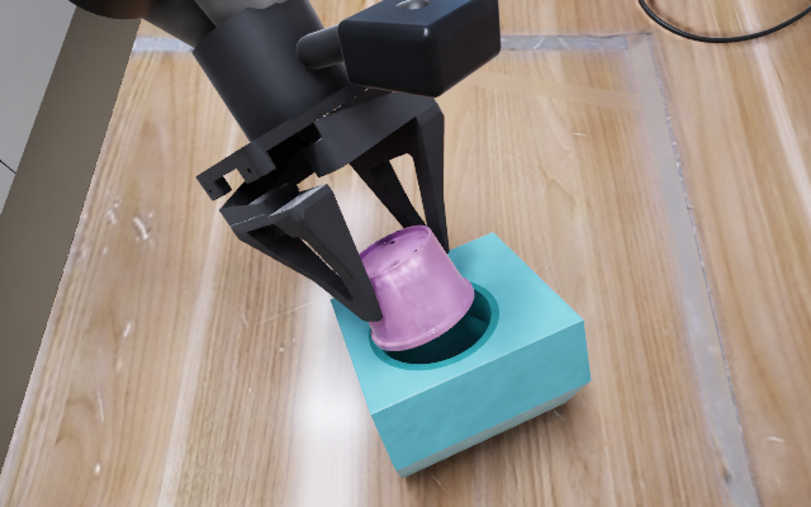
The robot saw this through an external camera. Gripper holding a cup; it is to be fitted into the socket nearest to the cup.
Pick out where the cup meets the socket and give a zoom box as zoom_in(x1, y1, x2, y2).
zoom_in(330, 180, 550, 400)
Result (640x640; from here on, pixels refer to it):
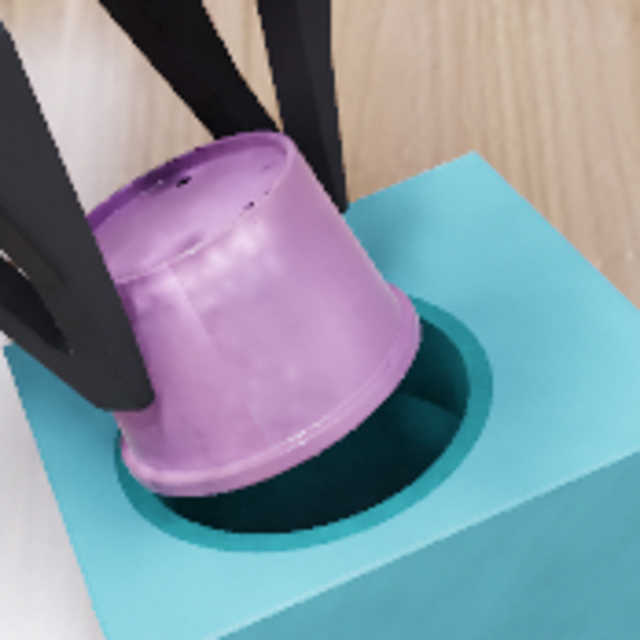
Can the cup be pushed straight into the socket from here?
Not yet. Swing the cup's rear end 11° right and 11° towards the camera, pivoting on its leading end. Move the cup 3.8 mm right and 4.9 mm away from the camera. Then push it straight in.
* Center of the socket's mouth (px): (299, 408)
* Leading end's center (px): (272, 388)
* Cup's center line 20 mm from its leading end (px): (222, 301)
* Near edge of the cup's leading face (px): (290, 469)
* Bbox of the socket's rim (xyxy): [135, 301, 468, 534]
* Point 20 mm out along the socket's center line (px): (273, 327)
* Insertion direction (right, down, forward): [0.26, 0.81, 0.53]
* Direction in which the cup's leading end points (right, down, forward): [0.46, 0.82, 0.34]
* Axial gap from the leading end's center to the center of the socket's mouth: 10.5 mm
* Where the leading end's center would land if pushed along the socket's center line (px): (285, 430)
